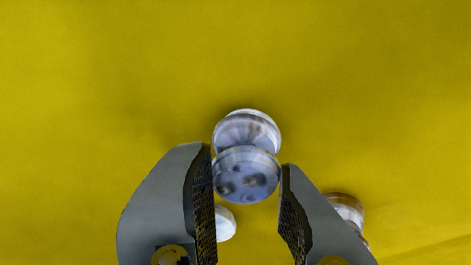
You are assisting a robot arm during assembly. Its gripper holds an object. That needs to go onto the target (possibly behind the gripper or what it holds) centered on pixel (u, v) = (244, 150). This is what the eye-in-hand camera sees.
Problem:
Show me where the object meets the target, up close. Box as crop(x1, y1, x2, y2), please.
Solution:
crop(190, 90, 300, 200)
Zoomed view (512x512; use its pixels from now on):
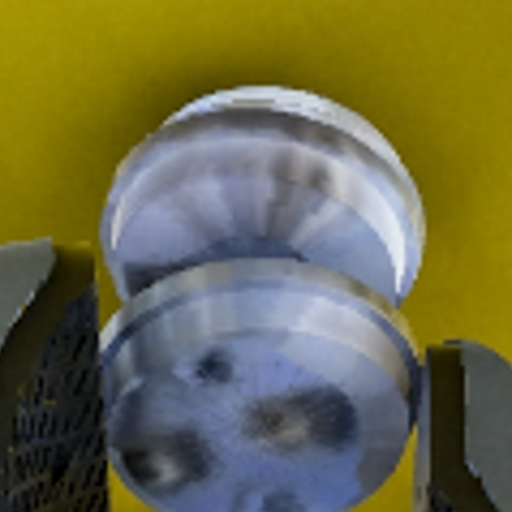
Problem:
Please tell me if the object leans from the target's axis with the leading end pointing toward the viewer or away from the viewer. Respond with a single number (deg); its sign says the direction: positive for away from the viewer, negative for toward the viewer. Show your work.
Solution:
Leading end at [253, 374]
10 mm back along its center line: [260, 471]
If it were straight, that would be at [239, 473]
The difference has a component of 3.7 px toward the viewer
At about 8.62 px/mm, that's 3.7 / 8.62 = 0.4 mm
Its tail end leans asin(0.4 / 10) = 2° that way, so its leading end points away from the viewer
Final answer: +2
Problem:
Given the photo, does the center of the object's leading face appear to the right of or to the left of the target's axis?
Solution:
Right
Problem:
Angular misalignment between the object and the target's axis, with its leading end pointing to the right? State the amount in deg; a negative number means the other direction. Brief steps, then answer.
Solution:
Leading end at [253, 374]
10 mm back along its center line: [260, 471]
If it were straight, that would be at [239, 473]
The difference has a component of 20.6 px to the right
At about 13.45 px/mm, that's 20.6 / 13.45 = 1.5 mm
Its tail end leans asin(1.5 / 10) = 9° that way, so its leading end points to the left
Final answer: -9
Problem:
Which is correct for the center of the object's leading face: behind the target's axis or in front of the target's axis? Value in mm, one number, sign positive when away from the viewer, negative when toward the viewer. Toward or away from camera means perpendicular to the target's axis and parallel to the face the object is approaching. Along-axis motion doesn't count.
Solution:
+2.6
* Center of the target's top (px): [253, 280]
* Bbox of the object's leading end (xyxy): [87, 252, 418, 484]
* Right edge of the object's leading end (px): [417, 381]
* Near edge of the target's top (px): [269, 173]
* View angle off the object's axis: 46°
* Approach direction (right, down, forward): [0.12, -0.67, 0.73]
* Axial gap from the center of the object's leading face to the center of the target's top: 7.7 mm
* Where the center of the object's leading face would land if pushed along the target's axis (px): [263, 304]
